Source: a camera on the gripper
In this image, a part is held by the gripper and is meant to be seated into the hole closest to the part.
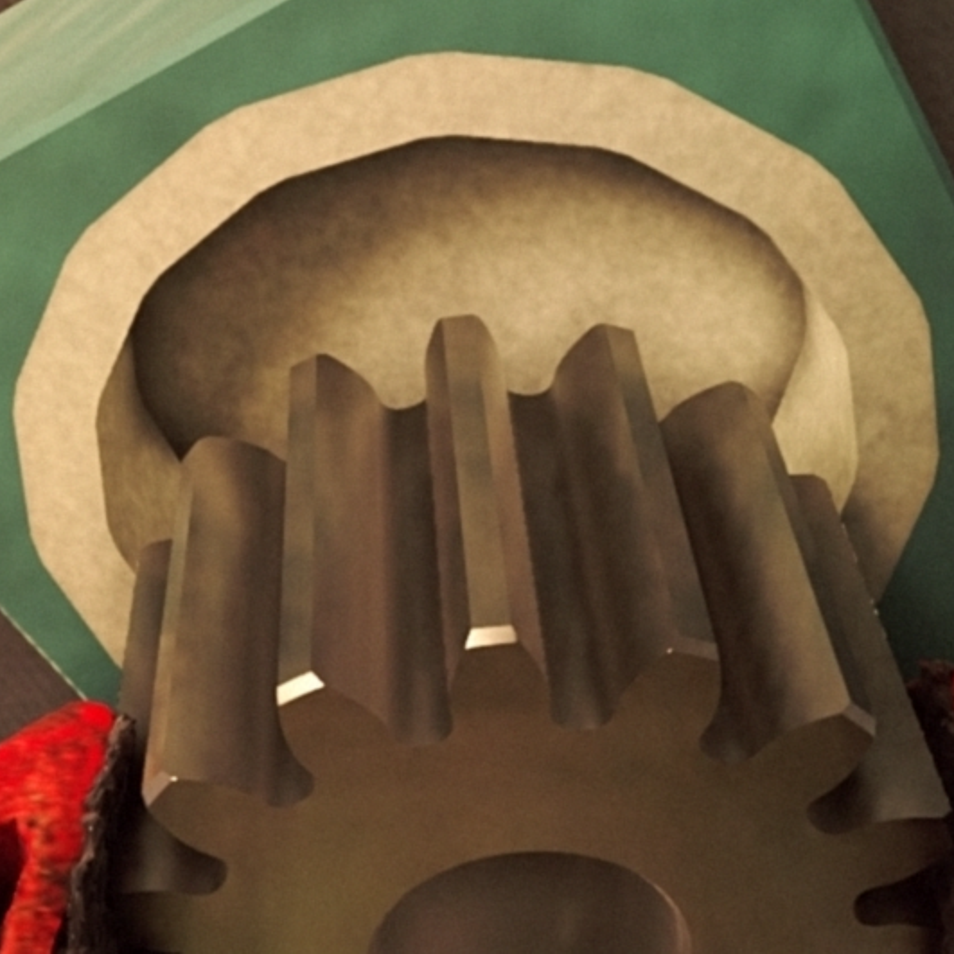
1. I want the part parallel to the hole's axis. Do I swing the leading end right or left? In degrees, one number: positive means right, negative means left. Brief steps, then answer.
Leading end at (489, 605)
20 mm back along its center line: (519, 874)
If it were straight, that would be at (509, 876)
The difference has a component of 9.2 px right
At about 19.76 px/mm, that's 9.2 / 19.76 = 0.5 mm
Its tail end leans asin(0.5 / 20) = 1° that way, so its leading end points left
=> 1
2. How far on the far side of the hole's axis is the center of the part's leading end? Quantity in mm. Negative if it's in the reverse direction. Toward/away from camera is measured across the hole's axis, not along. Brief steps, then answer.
Leading end at (489, 605), hole at (475, 472)
Gap along the axis ≈ 5.5 mm
Pushed straight in, it lands at (485, 545)
Its miss has a component of 73.6 px away from the camera
Scale that way ≈ 12.57 px/mm
Offset = 73.6 / 12.57 = 5.9 mm
=> 5.9
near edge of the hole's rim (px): (450, 134)
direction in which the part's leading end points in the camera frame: [-0.02, -0.52, 0.86]
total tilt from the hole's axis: 1°
